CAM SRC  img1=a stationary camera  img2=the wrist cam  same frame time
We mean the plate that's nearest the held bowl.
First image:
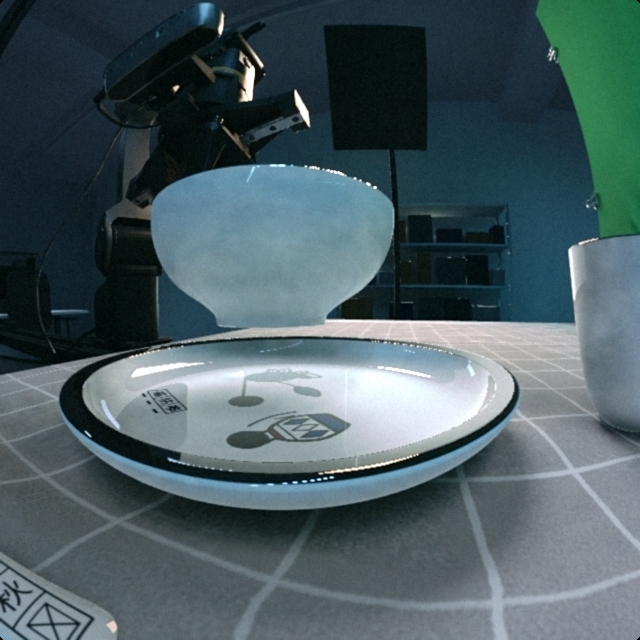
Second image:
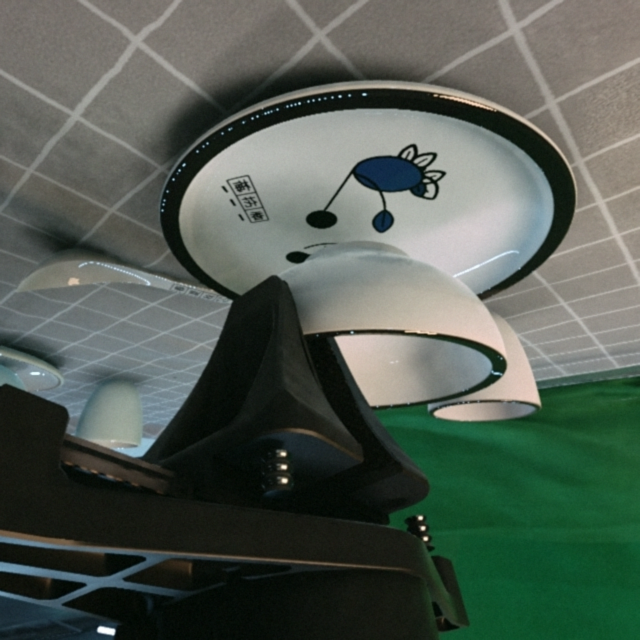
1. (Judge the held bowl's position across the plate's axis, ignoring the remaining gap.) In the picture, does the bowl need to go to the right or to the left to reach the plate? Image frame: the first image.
It needs to go to the right.
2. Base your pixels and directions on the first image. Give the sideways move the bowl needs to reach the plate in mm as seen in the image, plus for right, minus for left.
+7 mm
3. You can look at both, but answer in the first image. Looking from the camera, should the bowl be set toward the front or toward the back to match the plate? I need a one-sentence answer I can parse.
It should be set toward the front.
